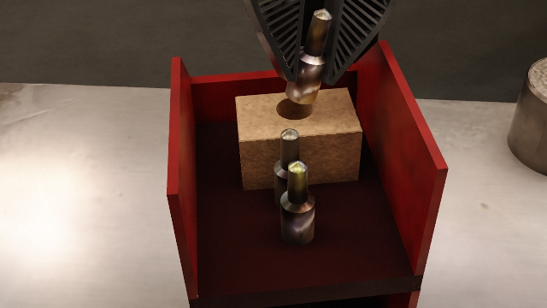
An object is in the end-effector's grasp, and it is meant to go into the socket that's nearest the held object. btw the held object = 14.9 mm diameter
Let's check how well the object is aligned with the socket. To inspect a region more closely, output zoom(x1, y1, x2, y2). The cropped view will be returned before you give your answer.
zoom(190, 0, 410, 220)
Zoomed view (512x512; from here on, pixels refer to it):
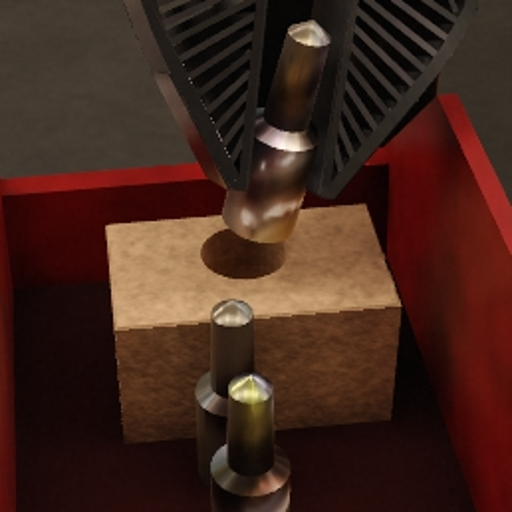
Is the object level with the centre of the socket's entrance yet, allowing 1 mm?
no
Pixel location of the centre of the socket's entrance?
[244, 252]
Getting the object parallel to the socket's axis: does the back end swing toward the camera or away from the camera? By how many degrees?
toward, 1°
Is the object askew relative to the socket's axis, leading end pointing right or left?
left
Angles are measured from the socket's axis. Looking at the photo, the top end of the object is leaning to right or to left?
right
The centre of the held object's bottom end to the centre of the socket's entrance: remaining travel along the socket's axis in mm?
12.3 mm
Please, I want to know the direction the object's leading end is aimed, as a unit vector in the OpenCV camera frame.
[-0.19, 0.74, 0.64]
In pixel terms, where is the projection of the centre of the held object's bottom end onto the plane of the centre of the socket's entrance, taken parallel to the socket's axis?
[257, 268]
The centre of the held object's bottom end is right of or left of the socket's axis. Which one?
right
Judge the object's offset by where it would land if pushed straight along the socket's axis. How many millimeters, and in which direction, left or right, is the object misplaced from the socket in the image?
2.8 mm, right
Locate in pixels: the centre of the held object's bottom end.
[258, 220]
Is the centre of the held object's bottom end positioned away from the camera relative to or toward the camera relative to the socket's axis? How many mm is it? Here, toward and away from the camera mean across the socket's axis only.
toward, 5.5 mm
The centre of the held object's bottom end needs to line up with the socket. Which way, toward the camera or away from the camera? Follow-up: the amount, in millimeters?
away, 5.5 mm
